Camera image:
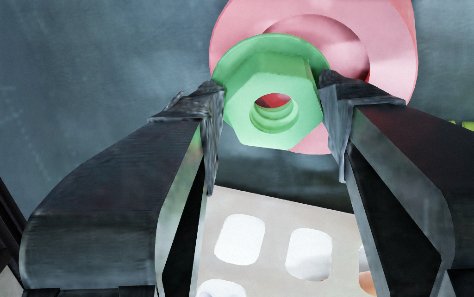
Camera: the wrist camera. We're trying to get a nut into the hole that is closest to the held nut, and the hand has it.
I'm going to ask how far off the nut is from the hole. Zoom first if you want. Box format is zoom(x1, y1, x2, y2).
zoom(130, 0, 400, 270)
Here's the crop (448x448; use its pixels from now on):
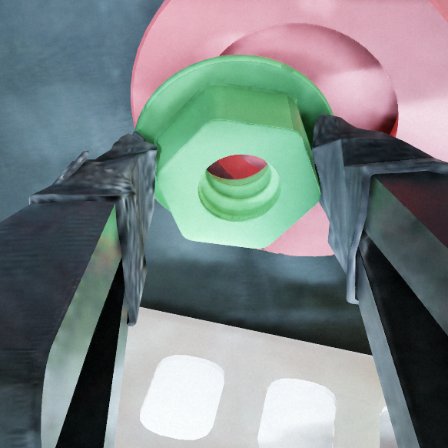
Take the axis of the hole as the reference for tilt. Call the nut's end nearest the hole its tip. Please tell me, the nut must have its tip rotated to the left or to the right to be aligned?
To the right.
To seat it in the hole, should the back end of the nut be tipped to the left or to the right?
left
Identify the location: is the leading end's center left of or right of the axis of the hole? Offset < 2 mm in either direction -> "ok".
Left
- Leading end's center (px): [234, 143]
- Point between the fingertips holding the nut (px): [230, 141]
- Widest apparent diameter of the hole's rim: 199 px
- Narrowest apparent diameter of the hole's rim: 177 px
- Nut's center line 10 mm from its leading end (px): [238, 177]
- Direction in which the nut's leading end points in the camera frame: [-0.01, -0.64, 0.77]
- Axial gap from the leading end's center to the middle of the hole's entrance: 13 mm
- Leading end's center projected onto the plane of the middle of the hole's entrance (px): [247, 108]
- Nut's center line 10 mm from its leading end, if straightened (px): [223, 173]
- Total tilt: 14°
